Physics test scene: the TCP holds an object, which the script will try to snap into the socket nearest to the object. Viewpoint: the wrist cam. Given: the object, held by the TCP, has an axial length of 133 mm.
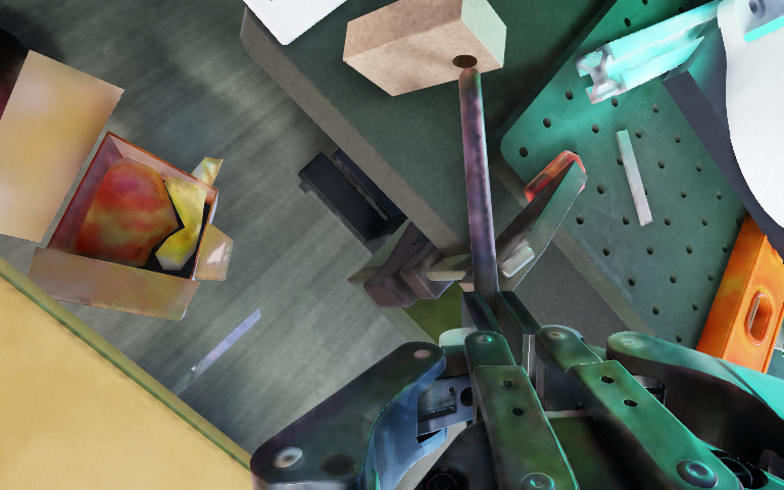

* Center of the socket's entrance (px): (464, 61)
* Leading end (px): (469, 72)
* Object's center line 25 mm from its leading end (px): (473, 125)
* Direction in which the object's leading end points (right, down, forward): [-0.03, -0.97, 0.23]
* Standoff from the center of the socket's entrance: 2.3 mm
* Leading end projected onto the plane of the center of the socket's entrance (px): (469, 67)

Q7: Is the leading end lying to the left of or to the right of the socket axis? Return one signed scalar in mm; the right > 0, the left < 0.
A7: +2.3

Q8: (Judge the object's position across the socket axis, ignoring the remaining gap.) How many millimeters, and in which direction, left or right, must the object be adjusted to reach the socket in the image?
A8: 2.3 mm, left

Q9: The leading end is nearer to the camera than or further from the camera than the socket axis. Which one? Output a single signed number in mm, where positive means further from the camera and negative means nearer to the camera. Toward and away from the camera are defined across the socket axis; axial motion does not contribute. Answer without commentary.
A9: +4.4

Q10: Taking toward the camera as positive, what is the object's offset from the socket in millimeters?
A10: -4.4 mm

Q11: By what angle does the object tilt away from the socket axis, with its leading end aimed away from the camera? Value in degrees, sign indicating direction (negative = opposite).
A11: +4

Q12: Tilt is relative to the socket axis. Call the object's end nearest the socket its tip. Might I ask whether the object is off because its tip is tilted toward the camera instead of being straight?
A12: No

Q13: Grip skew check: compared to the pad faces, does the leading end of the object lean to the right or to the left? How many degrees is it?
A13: 1° right
